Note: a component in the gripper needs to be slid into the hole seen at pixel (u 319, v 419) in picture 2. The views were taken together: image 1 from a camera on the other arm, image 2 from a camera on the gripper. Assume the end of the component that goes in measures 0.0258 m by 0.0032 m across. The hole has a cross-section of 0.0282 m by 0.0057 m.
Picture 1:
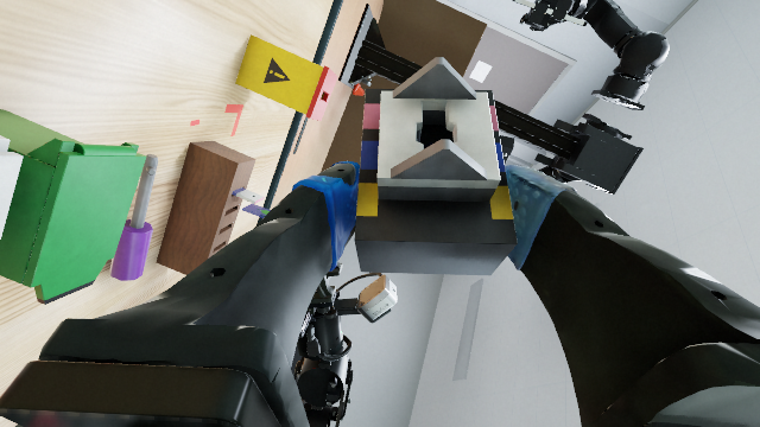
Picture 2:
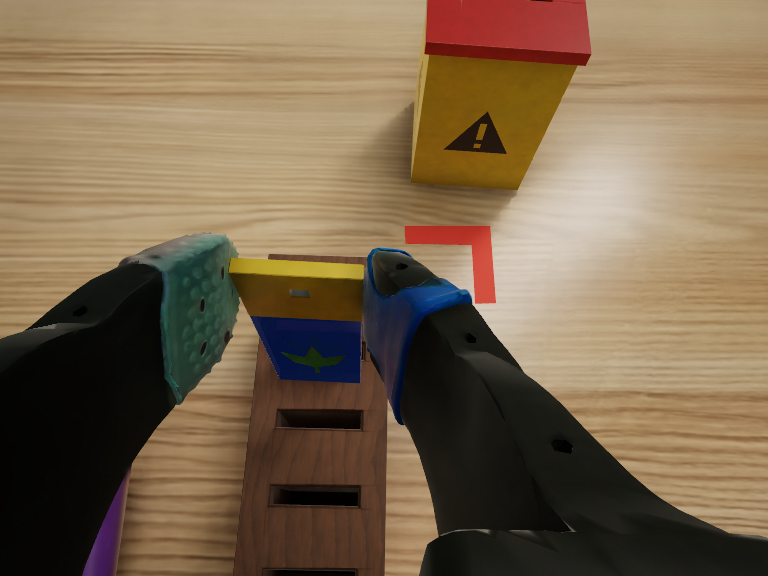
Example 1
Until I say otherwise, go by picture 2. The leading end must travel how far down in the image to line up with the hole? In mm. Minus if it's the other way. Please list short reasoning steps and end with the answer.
Leading end at x=320, y=376, hole at x=319, y=419
Gap along the axis ≈ 14.6 mm
Pushed straight in, it lands at x=323, y=386
Its miss has a component of 33.1 px up in the image
Scale that way ≈ 2.96 px/mm
Offset = 33.1 / 2.96 = 11.2 mm
Answer: 11.2

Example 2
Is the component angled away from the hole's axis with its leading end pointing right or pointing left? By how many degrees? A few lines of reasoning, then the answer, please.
Leading end at x=320, y=376
50 mm back along its center line: x=307, y=318
If it were straight, that would be at x=304, y=328
The difference has a component of 2.0 px right
At about 4.28 px/mm, that's 2.0 / 4.28 = 0.5 mm
Its tail end leans asin(0.5 / 50) = 1° that way, so its leading end points left
Answer: left, 1°

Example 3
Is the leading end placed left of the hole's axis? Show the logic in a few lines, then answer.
Leading end at x=320, y=376, hole at x=319, y=419
Gap along the axis ≈ 14.6 mm
Pushed straight in, it lands at x=323, y=386
Its miss has a component of 3.1 px right
Scale that way ≈ 2.95 px/mm
Offset = 3.1 / 2.95 = 1.1 mm
Answer: no

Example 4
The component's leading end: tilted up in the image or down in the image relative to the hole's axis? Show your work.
Leading end at x=320, y=376
50 mm back along its center line: x=307, y=318
If it were straight, that would be at x=304, y=328
The difference has a component of 10.4 px up in the image
At about 4.05 px/mm, that's 10.4 / 4.05 = 2.6 mm
Its tail end leans asin(2.6 / 50) = 3° that way, so its leading end points down in the image
Answer: down

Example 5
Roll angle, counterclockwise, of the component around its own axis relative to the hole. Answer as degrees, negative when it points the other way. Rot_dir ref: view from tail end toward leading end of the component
-1

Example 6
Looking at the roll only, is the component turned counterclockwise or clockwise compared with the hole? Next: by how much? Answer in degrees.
clockwise, 1°

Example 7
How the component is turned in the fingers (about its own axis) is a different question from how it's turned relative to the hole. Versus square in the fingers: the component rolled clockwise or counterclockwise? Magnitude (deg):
clockwise, 1°

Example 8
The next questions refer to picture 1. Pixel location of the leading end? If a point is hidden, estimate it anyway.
x=247, y=206

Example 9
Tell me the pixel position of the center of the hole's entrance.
x=231, y=210

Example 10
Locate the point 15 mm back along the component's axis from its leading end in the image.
x=259, y=211

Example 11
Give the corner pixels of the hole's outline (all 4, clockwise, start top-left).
x=226, y=210, x=238, y=205, x=236, y=210, x=224, y=216

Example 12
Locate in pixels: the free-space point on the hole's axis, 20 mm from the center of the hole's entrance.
x=248, y=217

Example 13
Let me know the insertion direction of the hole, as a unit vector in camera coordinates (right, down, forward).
[-0.92, -0.40, -0.04]

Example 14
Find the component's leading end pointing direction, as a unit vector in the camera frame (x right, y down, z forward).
[-0.94, -0.35, -0.04]

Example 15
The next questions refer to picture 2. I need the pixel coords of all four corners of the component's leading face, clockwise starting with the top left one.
x=280, y=370, x=361, y=374, x=360, y=383, x=279, y=379

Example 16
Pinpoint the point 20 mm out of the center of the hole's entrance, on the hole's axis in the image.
x=314, y=409

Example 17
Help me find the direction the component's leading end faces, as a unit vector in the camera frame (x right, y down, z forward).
[-0.04, 0.42, 0.90]

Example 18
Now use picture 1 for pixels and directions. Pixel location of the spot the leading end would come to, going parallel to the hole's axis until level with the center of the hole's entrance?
x=235, y=201

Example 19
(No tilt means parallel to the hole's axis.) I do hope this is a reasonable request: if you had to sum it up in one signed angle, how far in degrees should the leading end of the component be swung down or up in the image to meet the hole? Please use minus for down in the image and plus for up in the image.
+3°

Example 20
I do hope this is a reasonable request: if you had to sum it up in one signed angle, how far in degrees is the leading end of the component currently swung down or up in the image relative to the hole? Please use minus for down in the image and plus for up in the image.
-3°
